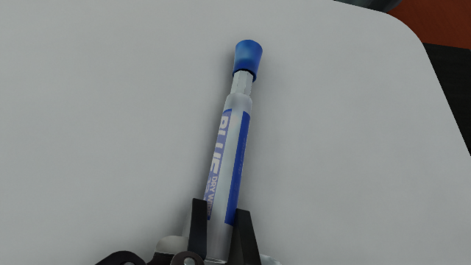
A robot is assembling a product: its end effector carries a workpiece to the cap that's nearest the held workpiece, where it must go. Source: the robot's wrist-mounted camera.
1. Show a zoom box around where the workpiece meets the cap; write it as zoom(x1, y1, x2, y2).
zoom(200, 50, 300, 150)
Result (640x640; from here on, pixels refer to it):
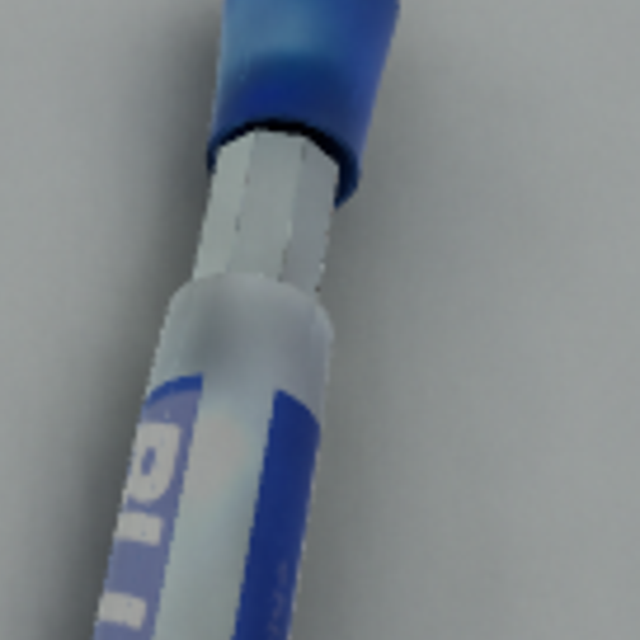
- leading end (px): (277, 173)
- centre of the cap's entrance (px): (282, 167)
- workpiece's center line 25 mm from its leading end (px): (239, 375)
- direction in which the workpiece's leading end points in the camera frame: [0.16, -0.86, 0.49]
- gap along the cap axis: 1 mm
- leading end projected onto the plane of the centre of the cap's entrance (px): (278, 168)
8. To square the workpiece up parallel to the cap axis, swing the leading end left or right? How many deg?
0°
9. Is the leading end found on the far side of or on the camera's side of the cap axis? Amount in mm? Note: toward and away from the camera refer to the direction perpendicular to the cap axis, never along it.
0 mm
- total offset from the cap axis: 0 mm
